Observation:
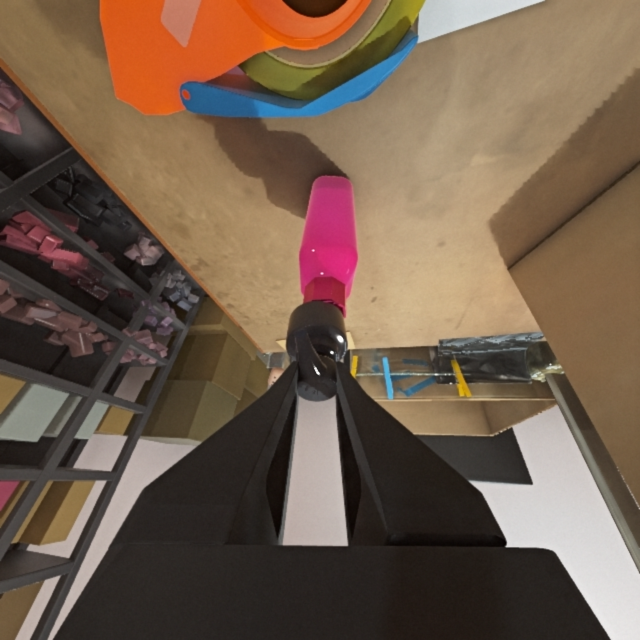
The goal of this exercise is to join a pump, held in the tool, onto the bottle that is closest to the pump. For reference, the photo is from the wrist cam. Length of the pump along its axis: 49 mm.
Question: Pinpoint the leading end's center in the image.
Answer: (316,324)
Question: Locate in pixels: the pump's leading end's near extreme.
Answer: (317,300)
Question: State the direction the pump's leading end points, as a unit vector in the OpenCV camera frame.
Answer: [-0.02, -0.60, 0.80]
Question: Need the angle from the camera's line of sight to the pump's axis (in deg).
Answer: 38
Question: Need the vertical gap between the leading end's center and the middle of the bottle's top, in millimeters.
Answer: 9.1
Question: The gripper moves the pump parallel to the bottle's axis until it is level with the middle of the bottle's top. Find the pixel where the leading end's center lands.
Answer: (317,312)
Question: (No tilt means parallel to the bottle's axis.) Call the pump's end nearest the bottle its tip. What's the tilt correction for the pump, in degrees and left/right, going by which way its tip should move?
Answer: 4° right
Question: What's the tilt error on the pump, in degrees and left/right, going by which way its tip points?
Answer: 4° left
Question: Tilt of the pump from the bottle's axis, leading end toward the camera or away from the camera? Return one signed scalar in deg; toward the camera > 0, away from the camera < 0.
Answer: -19
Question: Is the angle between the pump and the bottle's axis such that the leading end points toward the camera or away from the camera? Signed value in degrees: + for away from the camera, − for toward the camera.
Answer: 19
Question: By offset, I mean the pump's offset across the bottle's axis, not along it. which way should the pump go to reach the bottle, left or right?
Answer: right
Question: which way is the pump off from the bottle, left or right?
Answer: left
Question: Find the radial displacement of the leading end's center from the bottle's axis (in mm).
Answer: 4.6
